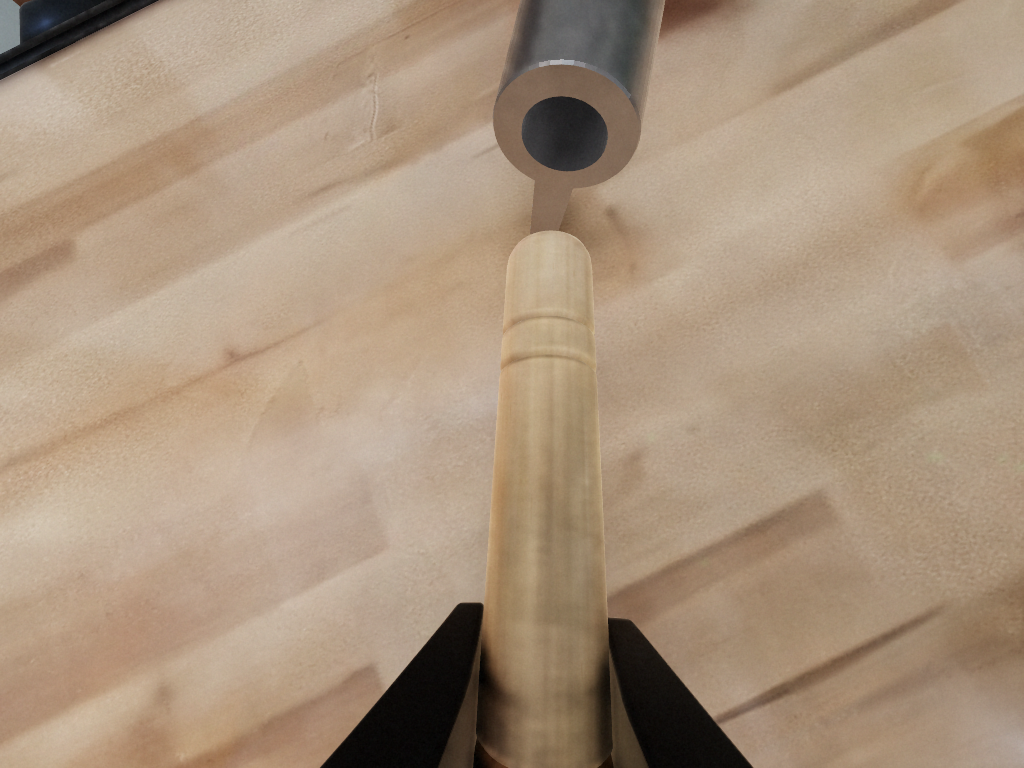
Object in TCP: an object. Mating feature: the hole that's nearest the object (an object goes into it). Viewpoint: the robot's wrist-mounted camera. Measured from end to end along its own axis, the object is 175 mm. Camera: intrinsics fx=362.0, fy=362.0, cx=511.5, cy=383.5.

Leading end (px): (549, 252)
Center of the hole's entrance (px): (563, 138)
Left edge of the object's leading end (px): (512, 249)
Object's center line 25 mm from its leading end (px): (547, 365)
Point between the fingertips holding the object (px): (543, 650)
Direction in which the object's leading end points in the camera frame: [0.05, -0.93, 0.36]
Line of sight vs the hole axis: 48 degrees
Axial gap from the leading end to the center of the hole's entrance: 24 mm
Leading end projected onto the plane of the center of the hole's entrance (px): (571, 147)

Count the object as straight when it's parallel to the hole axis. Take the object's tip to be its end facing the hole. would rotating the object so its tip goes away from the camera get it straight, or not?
no

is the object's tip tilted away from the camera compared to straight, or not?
yes

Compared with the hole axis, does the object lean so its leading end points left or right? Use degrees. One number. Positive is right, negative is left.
-9

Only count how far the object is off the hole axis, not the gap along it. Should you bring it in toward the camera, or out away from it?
In toward the camera

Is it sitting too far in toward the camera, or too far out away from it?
Too far out away from it

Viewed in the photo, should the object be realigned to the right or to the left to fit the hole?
Left

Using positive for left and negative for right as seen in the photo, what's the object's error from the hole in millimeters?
-2 mm
